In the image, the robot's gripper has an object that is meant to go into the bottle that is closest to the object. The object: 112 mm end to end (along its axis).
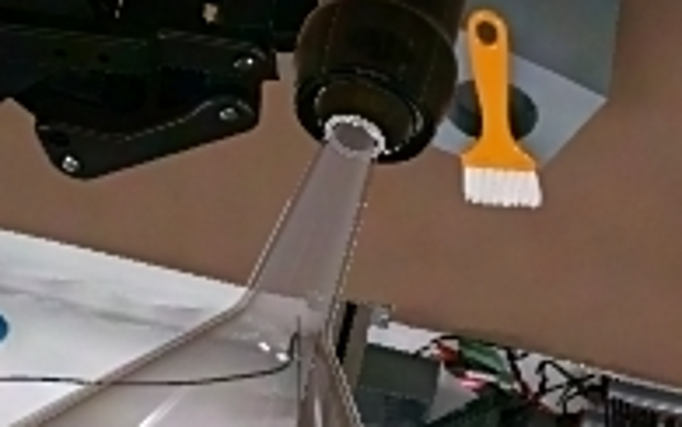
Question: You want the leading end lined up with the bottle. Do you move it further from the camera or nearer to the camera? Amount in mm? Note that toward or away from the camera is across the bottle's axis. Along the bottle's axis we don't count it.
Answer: 3 mm nearer
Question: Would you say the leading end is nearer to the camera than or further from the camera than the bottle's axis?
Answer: further
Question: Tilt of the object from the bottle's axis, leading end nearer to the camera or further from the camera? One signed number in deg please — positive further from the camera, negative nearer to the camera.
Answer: 0
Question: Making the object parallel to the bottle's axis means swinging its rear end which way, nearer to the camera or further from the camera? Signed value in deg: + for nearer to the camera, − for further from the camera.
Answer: 0
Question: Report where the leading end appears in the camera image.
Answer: (355, 134)
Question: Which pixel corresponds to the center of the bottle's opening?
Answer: (363, 120)
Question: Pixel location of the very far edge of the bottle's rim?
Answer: (355, 149)
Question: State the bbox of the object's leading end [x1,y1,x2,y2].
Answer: [325, 112, 385, 155]
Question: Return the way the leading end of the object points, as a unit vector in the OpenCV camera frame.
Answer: [0.22, -0.86, 0.46]
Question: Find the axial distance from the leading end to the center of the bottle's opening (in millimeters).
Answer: 2
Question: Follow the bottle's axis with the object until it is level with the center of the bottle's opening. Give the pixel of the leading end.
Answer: (357, 127)
